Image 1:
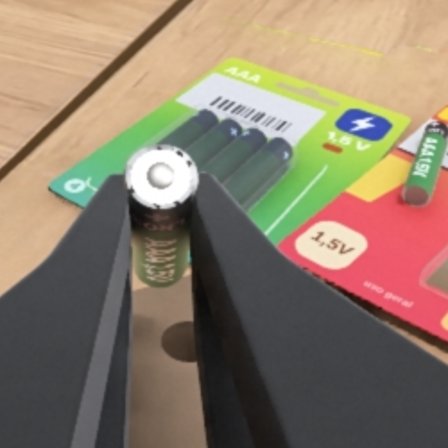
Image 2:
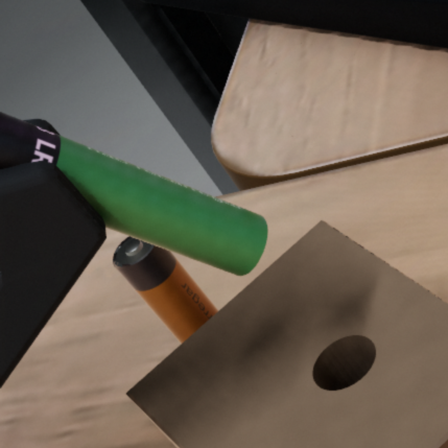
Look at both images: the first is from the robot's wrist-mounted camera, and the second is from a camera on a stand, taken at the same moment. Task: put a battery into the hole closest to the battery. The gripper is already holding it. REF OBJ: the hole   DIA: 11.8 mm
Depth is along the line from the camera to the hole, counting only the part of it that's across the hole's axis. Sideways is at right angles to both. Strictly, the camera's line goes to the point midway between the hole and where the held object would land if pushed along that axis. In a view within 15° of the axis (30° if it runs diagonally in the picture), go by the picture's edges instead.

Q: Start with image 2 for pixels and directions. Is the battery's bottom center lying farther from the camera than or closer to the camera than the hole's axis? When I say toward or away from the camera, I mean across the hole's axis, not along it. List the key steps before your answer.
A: Image 2: bottom at (252, 246), hole at (344, 362)
Image 1: bottom at (159, 262), hole at (189, 341)
Let g be the gap along the axis, d the offset away from image 2's camera, and s the offset to the right in image 2
s ≈ -0.8 mm
In image 2 it looks 23.4 mm out along the axis: 0.75 g + 0.66 d = 23.4
In image 1 it looks -6.1 mm across the axis (right is positive): -0.96 d - 0.27 s = -6.1
Solving: g = 25.4 mm, d = 6.6 mm
=> Farther
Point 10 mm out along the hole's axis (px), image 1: (190, 309)
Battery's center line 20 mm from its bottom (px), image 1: (160, 229)
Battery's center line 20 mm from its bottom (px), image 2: (136, 202)
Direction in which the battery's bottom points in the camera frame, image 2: [0.76, 0.28, 0.59]
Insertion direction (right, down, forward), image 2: [0.35, 0.61, 0.71]
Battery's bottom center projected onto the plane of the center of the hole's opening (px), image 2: (325, 345)
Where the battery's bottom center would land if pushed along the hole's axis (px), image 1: (159, 349)
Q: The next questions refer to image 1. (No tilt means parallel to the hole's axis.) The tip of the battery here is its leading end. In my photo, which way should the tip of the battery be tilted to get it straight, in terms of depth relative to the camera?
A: Toward the camera
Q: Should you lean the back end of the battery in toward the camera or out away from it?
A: away
